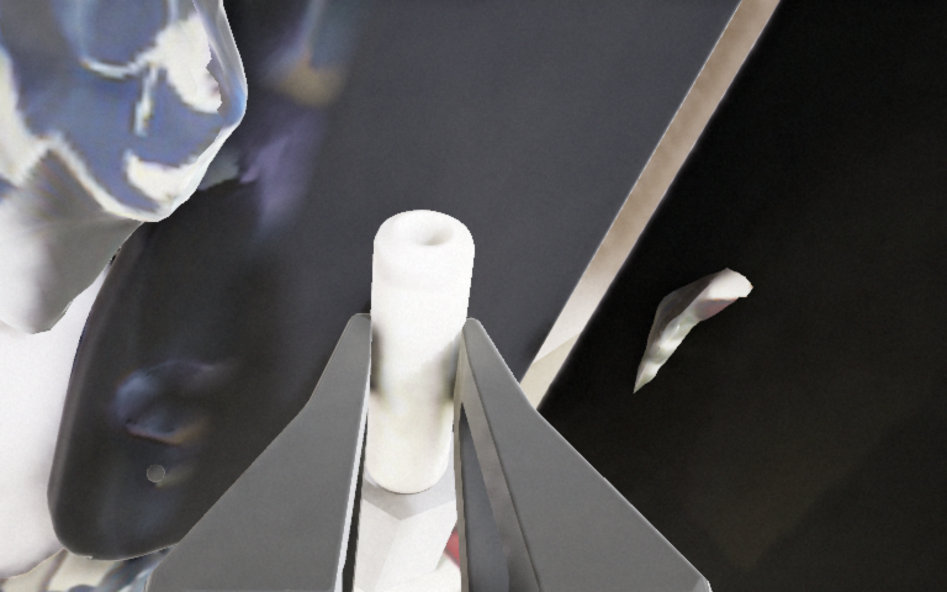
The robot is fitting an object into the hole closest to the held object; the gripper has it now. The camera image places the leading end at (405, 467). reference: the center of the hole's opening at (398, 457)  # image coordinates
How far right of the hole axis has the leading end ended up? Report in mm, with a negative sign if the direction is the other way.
2.0
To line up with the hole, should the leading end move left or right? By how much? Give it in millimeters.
left, 2.0 mm
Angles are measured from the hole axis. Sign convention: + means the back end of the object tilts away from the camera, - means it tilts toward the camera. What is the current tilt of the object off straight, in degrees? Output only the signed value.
-2
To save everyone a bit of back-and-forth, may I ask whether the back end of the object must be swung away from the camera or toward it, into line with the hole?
Away
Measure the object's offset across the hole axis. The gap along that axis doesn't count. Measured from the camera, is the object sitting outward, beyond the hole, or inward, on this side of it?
Inward
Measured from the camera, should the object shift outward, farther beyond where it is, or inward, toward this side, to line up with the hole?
Outward
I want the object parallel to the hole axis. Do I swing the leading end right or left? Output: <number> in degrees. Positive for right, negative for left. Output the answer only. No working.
-10
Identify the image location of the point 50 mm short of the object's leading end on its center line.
(422, 269)
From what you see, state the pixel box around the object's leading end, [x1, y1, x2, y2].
[368, 439, 442, 496]
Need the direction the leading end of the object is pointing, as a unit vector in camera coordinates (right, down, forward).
[-0.10, 0.76, 0.64]
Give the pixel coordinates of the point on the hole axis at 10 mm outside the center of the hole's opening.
(410, 424)
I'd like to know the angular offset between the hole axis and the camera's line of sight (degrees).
42°
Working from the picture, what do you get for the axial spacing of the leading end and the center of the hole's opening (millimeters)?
2.5 mm
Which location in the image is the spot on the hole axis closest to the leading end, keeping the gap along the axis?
(401, 449)
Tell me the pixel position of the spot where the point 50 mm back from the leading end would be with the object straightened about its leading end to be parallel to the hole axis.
(475, 276)
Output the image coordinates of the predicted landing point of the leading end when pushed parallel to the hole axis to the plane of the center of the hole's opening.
(402, 475)
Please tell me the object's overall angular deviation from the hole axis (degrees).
10°
